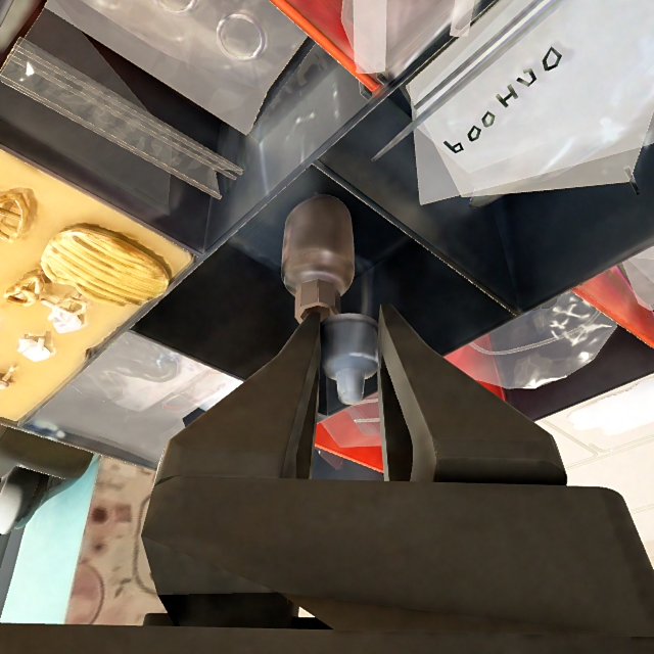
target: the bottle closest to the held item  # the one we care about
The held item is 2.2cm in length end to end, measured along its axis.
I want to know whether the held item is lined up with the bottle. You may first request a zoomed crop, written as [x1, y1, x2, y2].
[240, 250, 440, 450]
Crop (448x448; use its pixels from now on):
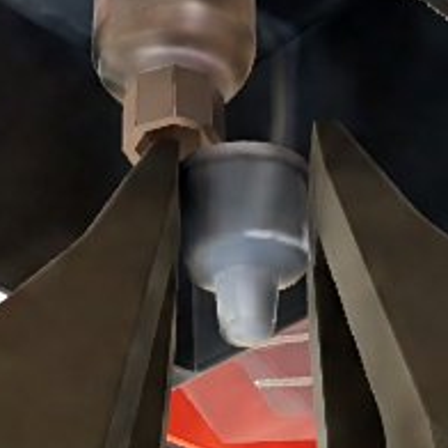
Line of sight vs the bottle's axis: 52°
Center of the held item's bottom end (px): [241, 174]
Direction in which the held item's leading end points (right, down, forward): [-0.01, -0.86, 0.50]
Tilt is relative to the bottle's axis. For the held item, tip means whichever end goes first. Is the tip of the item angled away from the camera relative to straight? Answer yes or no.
no
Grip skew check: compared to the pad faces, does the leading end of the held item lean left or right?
Left
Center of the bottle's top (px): [174, 148]
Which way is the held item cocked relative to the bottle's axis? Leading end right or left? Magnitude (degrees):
Right, 1°
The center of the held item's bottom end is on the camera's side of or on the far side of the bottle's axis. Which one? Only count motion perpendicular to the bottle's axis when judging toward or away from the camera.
Far side
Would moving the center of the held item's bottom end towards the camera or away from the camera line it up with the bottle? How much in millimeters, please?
Towards, 1.4 mm
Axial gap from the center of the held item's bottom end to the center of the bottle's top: 3.2 mm
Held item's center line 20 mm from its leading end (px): [246, 323]
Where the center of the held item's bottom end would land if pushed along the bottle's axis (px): [240, 153]
